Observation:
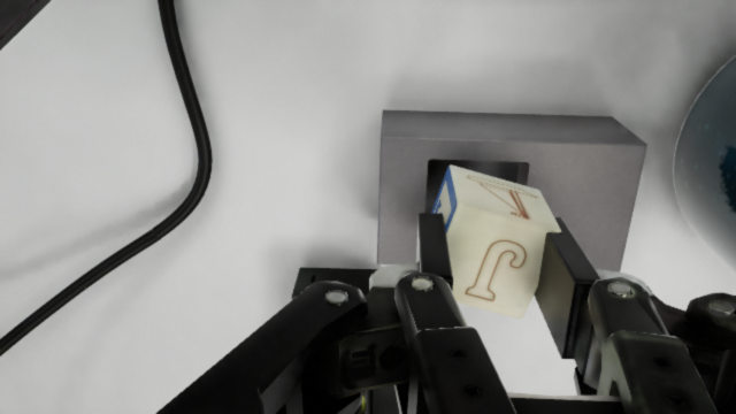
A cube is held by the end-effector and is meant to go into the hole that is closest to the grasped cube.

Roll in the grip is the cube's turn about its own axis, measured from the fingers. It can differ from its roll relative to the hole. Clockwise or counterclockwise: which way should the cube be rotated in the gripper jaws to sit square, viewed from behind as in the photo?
Counterclockwise
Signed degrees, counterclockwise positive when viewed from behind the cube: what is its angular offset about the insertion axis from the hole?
-14.6
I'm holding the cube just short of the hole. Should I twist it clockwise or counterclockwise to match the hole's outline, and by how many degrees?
Counterclockwise, 14.6 degrees.
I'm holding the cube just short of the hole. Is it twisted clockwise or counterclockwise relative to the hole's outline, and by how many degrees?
Clockwise, 14.6 degrees.
